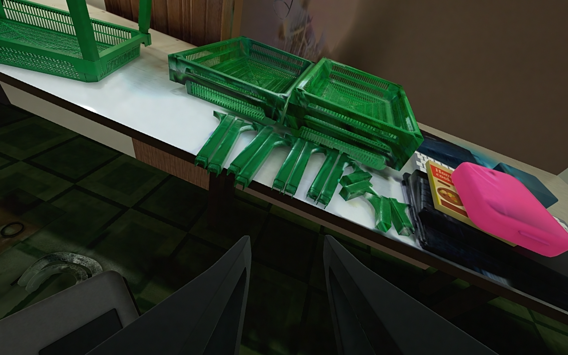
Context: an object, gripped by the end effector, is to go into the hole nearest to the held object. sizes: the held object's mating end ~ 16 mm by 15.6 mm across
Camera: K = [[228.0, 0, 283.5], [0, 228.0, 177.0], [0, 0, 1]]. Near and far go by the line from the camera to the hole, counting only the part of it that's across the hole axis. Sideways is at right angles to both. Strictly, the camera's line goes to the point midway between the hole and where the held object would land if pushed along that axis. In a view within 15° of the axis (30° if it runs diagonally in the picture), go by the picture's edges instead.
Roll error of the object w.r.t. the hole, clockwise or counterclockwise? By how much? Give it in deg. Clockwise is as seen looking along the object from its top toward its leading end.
Unclear from this view: somewhere between 49° clockwise and 16° counterclockwise. A closer look or another angle would help.
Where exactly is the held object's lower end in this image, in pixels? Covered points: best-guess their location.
(143, 31)
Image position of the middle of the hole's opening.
(145, 33)
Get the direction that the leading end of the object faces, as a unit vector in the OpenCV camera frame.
[-0.43, 0.68, 0.59]
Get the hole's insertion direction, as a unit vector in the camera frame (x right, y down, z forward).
[-0.25, 0.72, 0.64]
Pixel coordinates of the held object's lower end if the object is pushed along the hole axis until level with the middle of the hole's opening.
(143, 32)
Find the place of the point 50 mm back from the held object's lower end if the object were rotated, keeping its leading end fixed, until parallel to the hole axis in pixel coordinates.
(140, 9)
